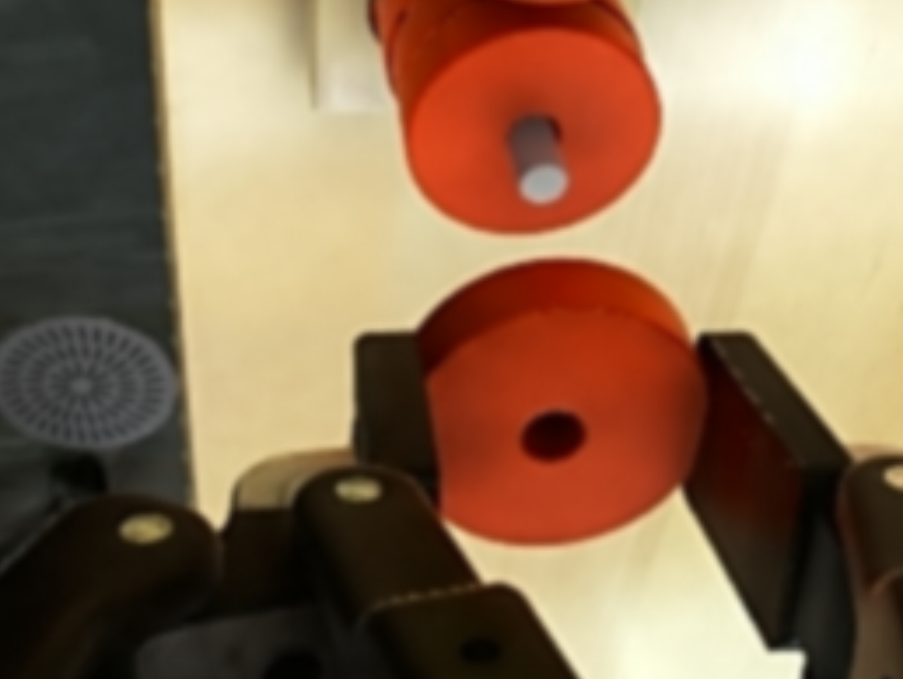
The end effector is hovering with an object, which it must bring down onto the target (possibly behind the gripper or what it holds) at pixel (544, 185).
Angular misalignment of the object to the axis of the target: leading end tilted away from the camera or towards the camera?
Away

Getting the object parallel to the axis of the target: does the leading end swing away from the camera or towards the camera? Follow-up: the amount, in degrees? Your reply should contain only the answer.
10 degrees towards

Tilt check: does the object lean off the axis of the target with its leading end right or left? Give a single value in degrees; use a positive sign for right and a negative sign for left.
0

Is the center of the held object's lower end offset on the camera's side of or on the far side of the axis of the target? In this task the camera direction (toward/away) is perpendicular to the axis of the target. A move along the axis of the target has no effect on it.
Far side

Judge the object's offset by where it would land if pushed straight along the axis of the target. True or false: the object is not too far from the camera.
False
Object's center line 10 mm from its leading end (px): (559, 435)
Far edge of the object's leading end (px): (575, 487)
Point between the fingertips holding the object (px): (548, 403)
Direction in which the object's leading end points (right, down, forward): [-0.05, -0.56, 0.83]
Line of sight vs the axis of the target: 41 degrees
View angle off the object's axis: 39 degrees
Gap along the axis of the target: 29.8 mm
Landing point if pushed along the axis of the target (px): (505, 223)
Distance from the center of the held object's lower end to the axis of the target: 8.0 mm
